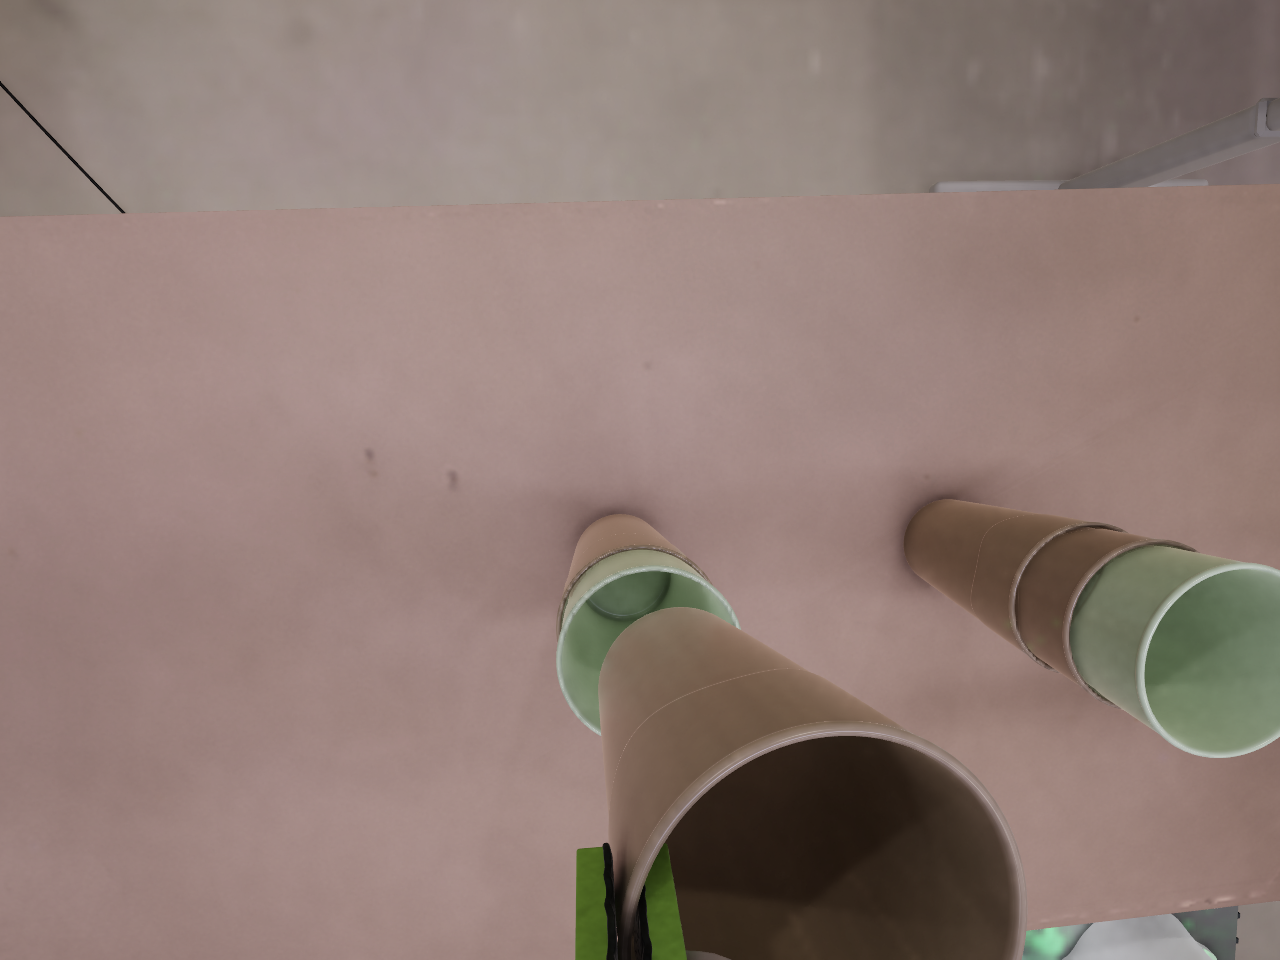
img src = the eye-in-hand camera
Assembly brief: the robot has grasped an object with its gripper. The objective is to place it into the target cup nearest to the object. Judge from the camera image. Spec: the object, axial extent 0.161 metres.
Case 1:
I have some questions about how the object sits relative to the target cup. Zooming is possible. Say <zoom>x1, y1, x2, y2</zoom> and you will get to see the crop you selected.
<zoom>330, 370, 920, 960</zoom>
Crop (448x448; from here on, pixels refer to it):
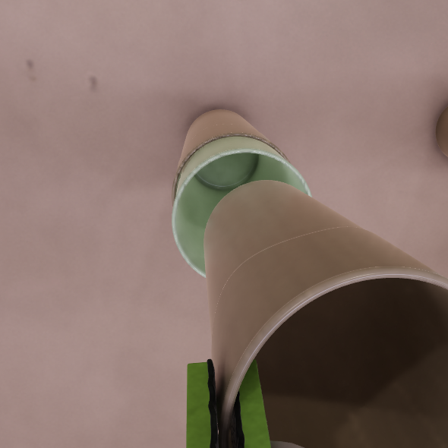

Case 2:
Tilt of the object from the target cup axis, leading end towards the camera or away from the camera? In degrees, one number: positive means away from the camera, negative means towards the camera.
3

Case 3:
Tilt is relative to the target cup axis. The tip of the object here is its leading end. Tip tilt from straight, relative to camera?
3° away from the camera.

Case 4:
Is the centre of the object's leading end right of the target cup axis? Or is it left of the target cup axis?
right

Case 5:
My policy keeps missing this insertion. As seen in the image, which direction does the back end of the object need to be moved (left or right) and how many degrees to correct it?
Left, 5 degrees

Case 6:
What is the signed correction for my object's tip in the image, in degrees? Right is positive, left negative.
5°

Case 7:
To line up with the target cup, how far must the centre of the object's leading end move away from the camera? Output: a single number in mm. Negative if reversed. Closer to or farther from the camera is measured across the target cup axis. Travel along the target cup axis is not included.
0.7

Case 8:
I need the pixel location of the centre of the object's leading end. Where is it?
(263, 238)

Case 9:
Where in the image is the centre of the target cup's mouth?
(244, 219)

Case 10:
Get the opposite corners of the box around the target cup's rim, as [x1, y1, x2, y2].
[176, 153, 311, 283]

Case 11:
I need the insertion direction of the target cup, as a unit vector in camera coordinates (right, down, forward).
[-0.10, -0.13, 0.99]

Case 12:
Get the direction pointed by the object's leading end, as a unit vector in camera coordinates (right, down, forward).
[-0.16, -0.05, 0.99]

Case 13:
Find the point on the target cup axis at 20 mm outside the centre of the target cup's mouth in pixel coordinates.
(248, 231)

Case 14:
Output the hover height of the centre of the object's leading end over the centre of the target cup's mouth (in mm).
37.1 mm

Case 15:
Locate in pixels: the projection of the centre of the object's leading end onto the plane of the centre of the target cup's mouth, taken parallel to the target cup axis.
(254, 214)

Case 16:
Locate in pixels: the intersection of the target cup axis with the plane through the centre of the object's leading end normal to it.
(252, 243)
